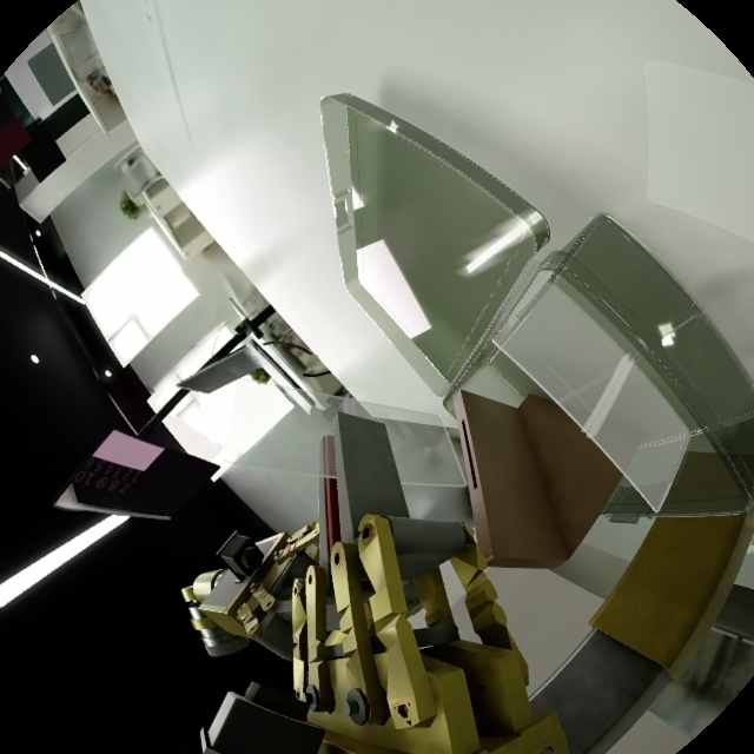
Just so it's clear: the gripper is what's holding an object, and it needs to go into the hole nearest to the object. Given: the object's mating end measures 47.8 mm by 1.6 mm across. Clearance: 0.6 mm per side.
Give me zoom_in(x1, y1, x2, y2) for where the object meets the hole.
zoom_in(160, 220, 530, 590)
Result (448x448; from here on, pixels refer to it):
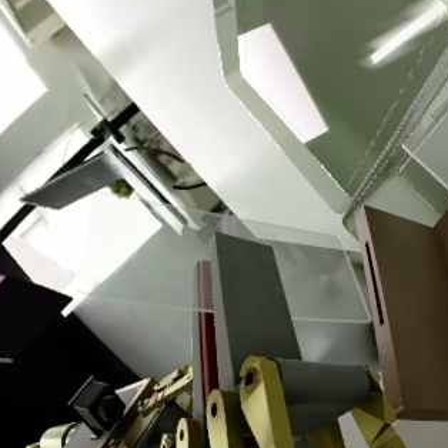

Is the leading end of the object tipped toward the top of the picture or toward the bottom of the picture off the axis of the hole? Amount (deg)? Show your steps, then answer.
Leading end at x=354, y=276
50 mm back along its center line: x=247, y=262
If it were straight, that would be at x=244, y=246
The difference has a component of 14.8 px toward the bottom of the picture
At about 2.53 px/mm, that's 14.8 / 2.53 = 5.8 mm
Its back end leans asin(5.8 / 50) = 7° that way, so its leading end points toward the top of the picture
Answer: 7° up

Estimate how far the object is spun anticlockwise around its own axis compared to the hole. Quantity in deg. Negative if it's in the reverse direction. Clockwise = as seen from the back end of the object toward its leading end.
-1

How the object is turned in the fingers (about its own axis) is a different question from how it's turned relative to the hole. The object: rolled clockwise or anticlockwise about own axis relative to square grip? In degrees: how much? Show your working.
Across its leading end, its midline runs from x=338, y=236 to x=371, y=321
Square in the fingers, that would run from x=339, y=236 to x=371, y=322
So it's rolled about 0°
Answer: 0°

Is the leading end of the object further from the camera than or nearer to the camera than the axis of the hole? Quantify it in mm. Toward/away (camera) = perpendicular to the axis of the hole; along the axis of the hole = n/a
2.2 mm further

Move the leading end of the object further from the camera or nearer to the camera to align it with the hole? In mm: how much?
2.2 mm nearer

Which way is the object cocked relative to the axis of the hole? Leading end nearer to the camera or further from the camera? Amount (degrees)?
12° further

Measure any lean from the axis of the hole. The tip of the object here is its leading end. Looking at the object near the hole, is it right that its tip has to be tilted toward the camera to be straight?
Yes
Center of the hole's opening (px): x=374, y=279
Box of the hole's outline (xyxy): [364, 239, 384, 327]
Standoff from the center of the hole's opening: 8.8 mm
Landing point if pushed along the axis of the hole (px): x=371, y=280
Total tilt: 13°
